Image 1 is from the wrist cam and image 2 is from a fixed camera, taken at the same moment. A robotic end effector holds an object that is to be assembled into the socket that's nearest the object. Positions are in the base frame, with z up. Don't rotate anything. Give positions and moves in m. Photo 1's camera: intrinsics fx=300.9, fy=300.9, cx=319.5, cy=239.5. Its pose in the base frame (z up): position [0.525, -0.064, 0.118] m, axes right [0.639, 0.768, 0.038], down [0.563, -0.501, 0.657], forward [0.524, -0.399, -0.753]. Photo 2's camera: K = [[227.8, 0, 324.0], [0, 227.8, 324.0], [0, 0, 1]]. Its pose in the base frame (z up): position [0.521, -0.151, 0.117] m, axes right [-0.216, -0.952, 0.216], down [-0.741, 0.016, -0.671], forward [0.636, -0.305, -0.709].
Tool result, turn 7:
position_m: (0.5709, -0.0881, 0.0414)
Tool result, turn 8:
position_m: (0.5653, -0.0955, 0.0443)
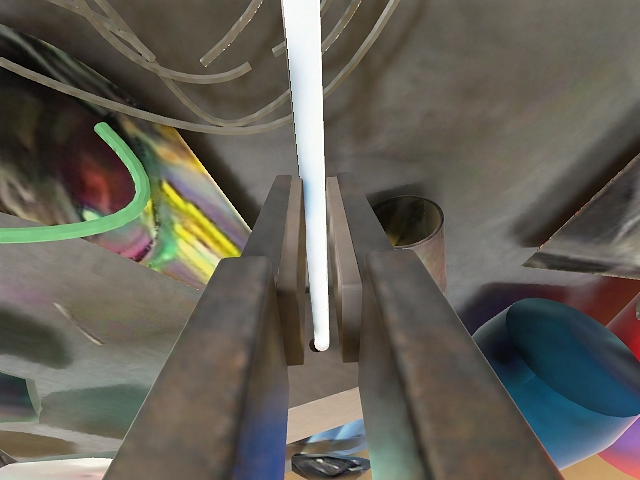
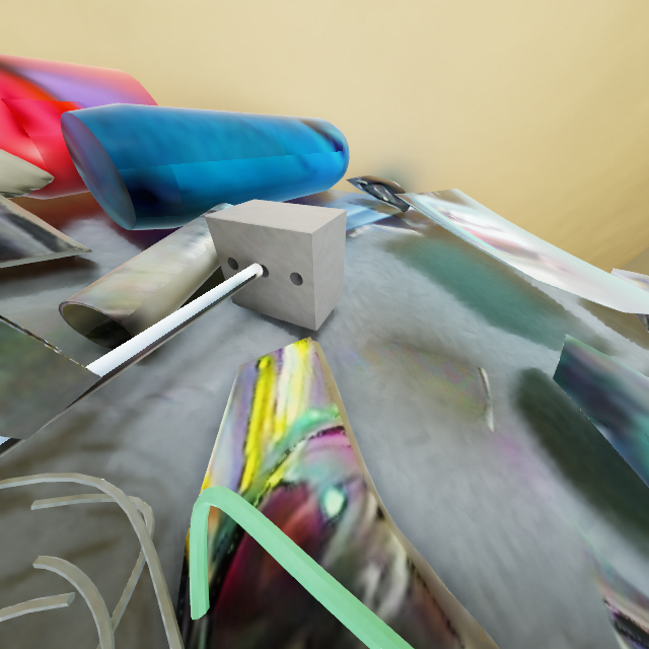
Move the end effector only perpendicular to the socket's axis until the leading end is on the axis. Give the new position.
(0.5636, -0.0976, 0.0438)
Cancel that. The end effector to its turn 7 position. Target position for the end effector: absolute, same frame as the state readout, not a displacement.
(0.5709, -0.0881, 0.0414)
